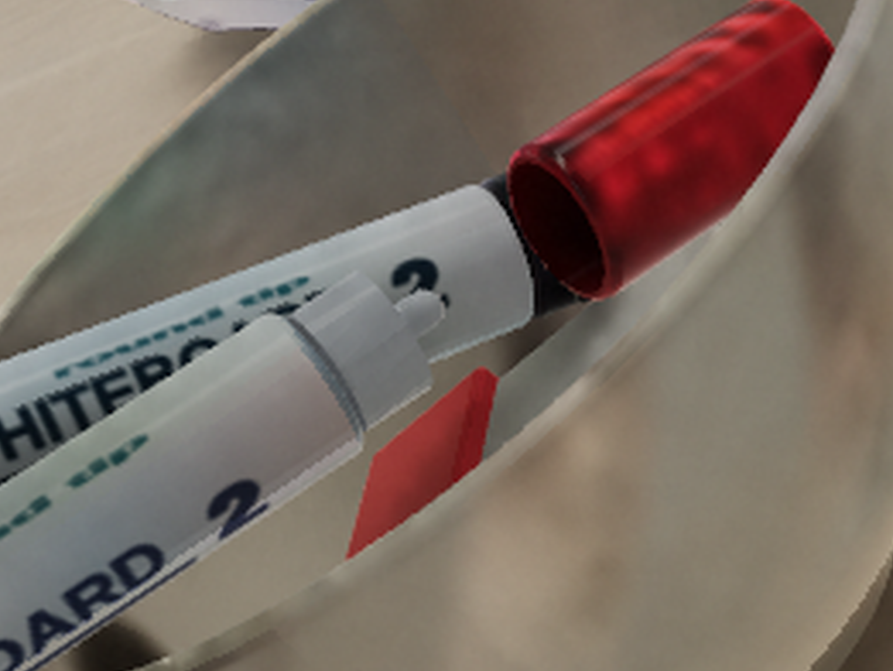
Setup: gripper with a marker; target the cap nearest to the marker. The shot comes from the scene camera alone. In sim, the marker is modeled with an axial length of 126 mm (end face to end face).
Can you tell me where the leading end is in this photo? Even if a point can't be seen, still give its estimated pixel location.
(440, 299)
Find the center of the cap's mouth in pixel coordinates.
(557, 229)
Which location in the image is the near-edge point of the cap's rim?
(584, 211)
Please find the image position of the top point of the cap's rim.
(517, 164)
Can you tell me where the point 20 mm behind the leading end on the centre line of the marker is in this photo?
(248, 426)
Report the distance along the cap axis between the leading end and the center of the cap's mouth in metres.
0.0131 m
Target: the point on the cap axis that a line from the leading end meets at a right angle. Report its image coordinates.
(443, 305)
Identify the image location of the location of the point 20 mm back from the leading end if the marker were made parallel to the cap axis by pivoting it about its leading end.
(252, 423)
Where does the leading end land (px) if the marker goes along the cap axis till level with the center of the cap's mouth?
(554, 223)
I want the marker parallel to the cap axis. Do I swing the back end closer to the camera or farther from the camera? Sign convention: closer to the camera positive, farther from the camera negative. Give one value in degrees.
7
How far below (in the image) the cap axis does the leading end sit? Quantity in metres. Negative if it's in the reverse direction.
-0.0006
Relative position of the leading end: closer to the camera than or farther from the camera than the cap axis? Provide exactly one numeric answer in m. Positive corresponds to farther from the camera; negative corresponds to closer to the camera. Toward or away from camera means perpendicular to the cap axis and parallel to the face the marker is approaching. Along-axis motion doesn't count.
-0.0001
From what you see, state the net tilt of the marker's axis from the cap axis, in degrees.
7
